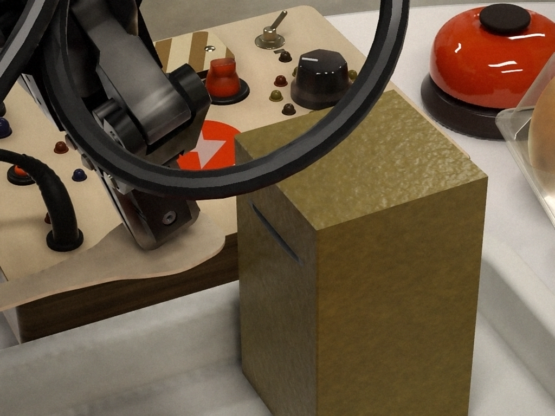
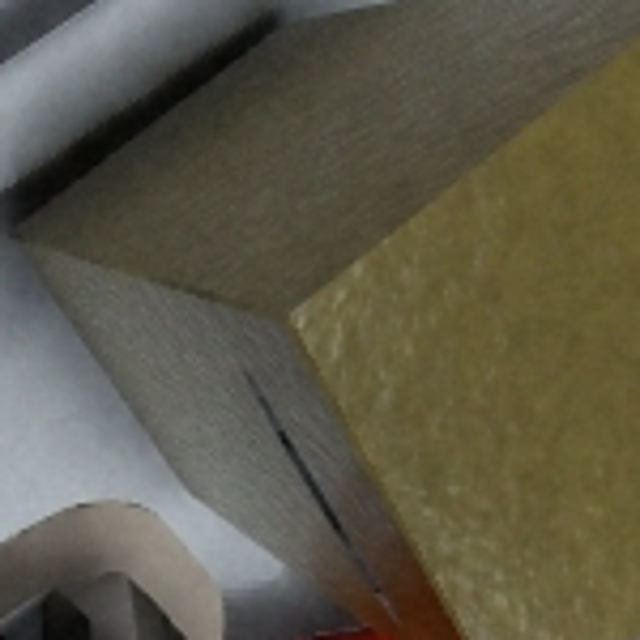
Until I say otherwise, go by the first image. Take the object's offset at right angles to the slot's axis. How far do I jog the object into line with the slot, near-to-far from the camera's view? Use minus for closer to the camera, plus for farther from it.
-4.6 mm
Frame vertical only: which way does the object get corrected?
Toward the bottom
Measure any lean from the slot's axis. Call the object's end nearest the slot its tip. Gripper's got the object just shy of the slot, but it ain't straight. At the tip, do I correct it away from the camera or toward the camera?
Toward
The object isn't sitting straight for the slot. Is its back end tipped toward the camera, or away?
Toward
